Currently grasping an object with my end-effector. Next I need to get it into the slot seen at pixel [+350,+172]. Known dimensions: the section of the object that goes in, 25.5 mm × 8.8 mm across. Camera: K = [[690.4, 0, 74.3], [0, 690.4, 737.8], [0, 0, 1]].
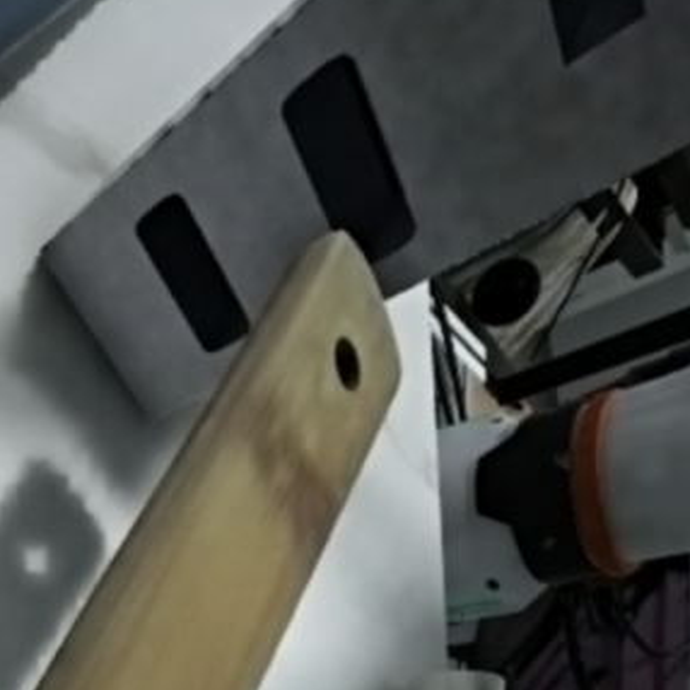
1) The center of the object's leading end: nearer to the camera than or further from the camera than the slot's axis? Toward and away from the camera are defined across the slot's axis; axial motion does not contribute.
Further
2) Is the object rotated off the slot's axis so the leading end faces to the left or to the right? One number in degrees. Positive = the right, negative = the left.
0
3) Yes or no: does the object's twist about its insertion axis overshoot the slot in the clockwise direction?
Yes
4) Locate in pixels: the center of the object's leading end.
(356, 303)
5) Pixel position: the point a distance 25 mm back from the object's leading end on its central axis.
(305, 398)
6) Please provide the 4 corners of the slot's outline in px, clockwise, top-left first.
(276, 103), (348, 43), (420, 237), (351, 276)
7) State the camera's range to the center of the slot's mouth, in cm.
15.0 cm
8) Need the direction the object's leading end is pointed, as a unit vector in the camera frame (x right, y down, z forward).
[0.45, -0.79, 0.41]
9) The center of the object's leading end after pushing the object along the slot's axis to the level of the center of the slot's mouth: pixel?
(389, 242)
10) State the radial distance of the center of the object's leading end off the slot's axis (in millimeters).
12.6
